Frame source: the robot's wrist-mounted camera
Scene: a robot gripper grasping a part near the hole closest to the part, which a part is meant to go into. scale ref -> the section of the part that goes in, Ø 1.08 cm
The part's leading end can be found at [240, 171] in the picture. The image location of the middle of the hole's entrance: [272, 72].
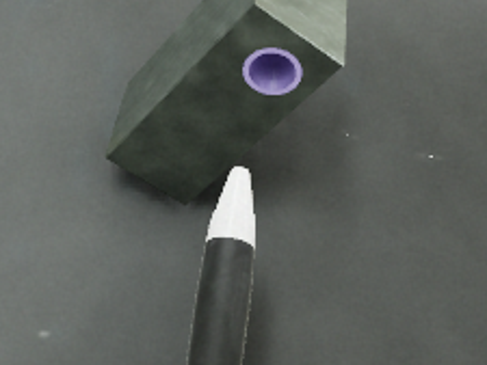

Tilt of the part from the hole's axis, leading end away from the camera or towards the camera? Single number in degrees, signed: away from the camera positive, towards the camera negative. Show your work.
Leading end at [240, 171]
30 mm back along its center line: [223, 297]
If it were straight, that would be at [224, 274]
The difference has a component of 28.1 px away from the camera
At about 3.14 px/mm, that's 28.1 / 3.14 = 8.9 mm
Its rear end leans asin(8.9 / 30) = 17° that way, so its leading end points towards the camera
So: -17
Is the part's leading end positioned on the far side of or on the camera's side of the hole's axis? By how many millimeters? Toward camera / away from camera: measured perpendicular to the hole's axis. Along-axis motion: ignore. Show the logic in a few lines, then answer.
Leading end at [240, 171], hole at [272, 72]
Gap along the axis ≈ 33.3 mm
Pushed straight in, it lands at [254, 78]
Its miss has a component of 8.7 px away from the camera
Scale that way ≈ 3.23 px/mm
Offset = 8.7 / 3.23 = 2.7 mm
So: Far side, 2.7 mm
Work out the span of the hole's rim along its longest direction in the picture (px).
48 px
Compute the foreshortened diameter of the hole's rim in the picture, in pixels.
37 px
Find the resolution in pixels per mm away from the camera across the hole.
3.3
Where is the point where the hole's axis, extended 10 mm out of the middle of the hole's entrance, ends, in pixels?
[269, 97]
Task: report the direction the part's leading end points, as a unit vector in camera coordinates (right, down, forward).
[0.15, -0.87, 0.48]
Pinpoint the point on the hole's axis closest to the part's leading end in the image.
[260, 164]
